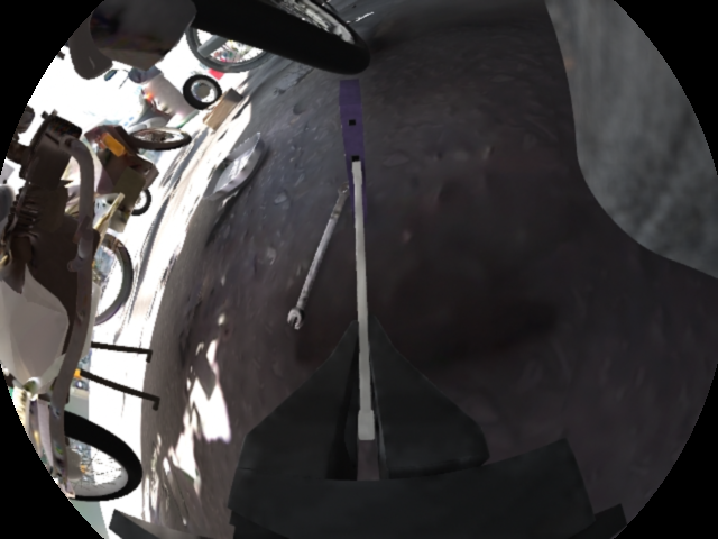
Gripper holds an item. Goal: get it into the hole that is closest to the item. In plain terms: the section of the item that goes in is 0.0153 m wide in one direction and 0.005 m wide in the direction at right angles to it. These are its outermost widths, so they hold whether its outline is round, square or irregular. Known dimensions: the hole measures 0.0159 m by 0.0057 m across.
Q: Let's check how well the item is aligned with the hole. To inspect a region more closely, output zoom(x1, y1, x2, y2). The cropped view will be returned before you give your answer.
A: zoom(280, 130, 400, 250)
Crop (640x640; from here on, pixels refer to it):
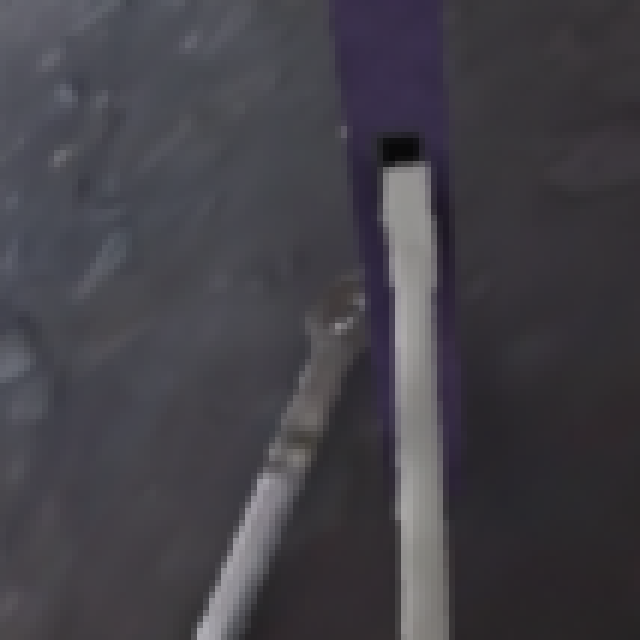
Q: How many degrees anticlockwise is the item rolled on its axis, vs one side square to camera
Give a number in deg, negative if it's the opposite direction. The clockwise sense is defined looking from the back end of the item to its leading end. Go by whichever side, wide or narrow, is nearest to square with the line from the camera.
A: +3
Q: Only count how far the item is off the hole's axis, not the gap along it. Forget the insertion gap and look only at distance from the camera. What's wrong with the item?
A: Too close to the camera.
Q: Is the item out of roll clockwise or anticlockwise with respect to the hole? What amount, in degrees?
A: Anticlockwise, 2°
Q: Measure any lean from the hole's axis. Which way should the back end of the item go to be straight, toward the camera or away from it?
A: Away from the camera, by 2°.
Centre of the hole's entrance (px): (400, 182)
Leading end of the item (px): (409, 189)
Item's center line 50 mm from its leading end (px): (421, 506)
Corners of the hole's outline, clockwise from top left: (373, 137), (419, 134), (425, 225), (382, 228)
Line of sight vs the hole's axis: 41°
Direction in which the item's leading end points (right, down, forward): [-0.03, -0.89, 0.46]
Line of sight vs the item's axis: 39°
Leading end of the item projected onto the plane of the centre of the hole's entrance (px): (407, 159)
